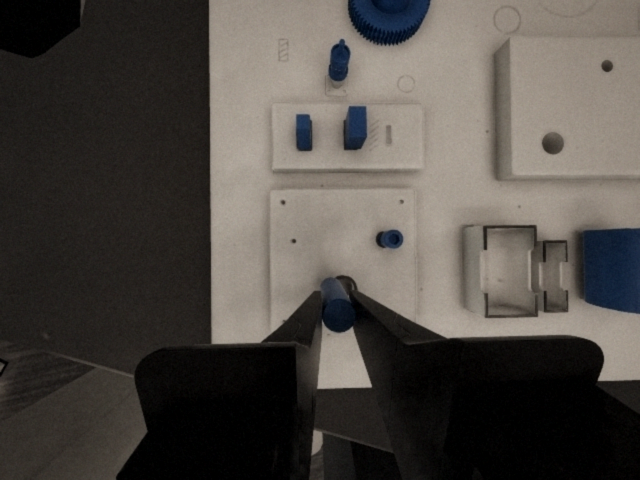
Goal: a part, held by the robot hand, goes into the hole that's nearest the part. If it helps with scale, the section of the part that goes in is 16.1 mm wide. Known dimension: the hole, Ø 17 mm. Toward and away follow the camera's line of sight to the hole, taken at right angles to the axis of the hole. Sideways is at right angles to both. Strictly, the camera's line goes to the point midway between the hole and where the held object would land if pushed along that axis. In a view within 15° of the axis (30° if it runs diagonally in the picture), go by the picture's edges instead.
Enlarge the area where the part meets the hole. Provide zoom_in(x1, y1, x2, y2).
zoom_in(270, 250, 370, 350)
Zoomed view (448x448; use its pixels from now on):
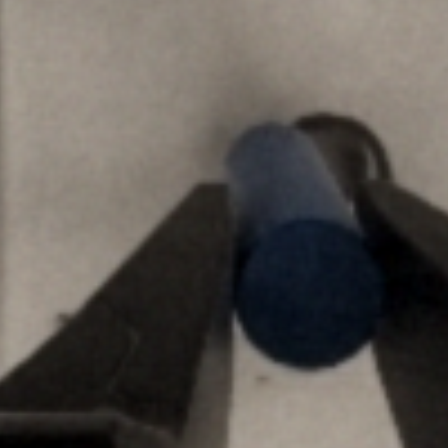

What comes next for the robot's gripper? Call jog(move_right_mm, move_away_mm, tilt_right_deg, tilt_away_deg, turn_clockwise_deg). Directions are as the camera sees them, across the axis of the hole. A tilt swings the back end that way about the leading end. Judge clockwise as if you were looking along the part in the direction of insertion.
jog(7.8, 6.6, 0, 0, 0)

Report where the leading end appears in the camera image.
[272, 171]

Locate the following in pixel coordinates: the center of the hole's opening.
[328, 179]

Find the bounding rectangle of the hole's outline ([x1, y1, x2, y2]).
[278, 128, 378, 229]

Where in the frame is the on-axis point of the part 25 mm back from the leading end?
[287, 219]

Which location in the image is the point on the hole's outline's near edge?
[307, 132]

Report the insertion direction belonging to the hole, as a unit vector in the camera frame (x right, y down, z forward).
[-0.02, 0.01, 1.00]

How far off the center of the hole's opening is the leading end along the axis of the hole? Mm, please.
Hard to tell from this far: roughly 0 to 12 mm. A closer look would settle it.

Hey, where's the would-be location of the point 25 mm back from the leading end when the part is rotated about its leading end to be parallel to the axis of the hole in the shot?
[287, 217]

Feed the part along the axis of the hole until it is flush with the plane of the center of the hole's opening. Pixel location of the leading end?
[270, 162]
